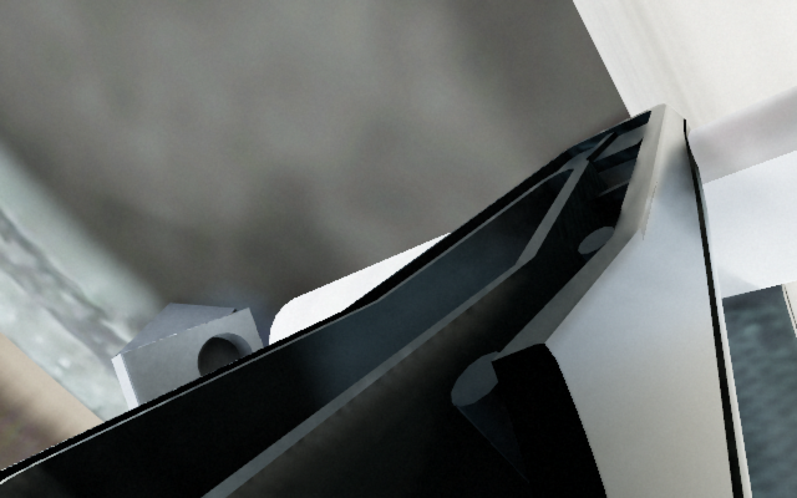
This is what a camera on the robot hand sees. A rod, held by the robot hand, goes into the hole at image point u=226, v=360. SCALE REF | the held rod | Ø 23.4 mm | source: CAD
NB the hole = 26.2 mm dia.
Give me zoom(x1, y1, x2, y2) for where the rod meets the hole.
zoom(30, 58, 470, 498)
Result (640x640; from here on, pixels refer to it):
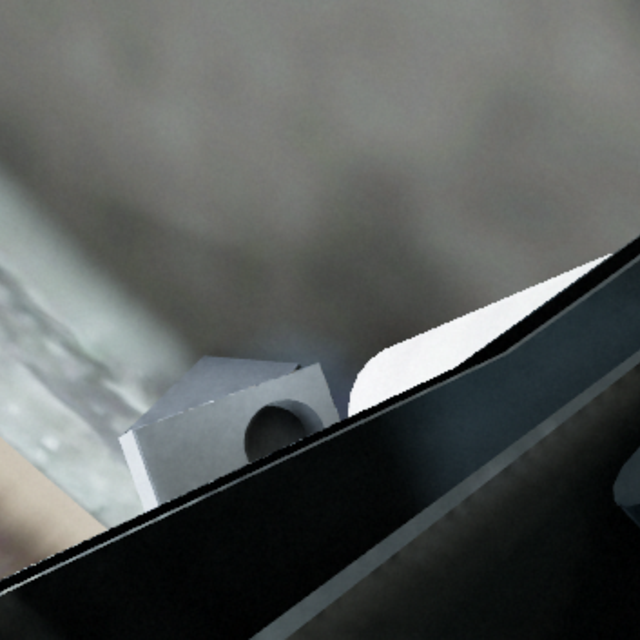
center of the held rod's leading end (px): (415, 414)
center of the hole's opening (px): (285, 440)
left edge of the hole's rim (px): (243, 438)
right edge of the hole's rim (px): (325, 441)
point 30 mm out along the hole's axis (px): (312, 433)
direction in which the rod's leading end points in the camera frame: [-0.55, 0.28, 0.79]
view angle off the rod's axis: 27 deg
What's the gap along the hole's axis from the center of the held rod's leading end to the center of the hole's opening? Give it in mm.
Hard to tell when looking along the axis: probably 132 to 161 mm. A look from the side would settle it.
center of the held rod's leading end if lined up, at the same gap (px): (506, 387)
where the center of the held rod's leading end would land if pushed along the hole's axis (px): (230, 456)
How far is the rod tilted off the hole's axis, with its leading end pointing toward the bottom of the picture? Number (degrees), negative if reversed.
3
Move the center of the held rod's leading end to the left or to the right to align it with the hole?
right
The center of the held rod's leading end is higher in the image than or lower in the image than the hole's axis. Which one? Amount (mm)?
5.6 mm lower
